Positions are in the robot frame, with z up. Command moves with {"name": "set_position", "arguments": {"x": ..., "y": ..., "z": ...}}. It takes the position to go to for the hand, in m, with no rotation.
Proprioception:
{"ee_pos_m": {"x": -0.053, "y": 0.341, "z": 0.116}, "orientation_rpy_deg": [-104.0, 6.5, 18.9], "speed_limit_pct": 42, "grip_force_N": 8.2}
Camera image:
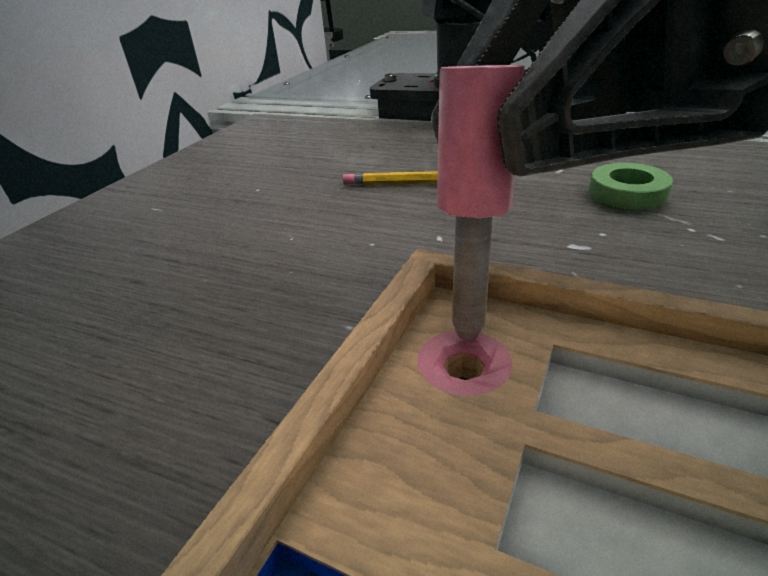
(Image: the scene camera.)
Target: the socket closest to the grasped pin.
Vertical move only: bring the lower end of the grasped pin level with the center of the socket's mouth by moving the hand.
{"name": "set_position", "arguments": {"x": -0.053, "y": 0.341, "z": 0.114}}
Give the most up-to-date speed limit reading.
42%
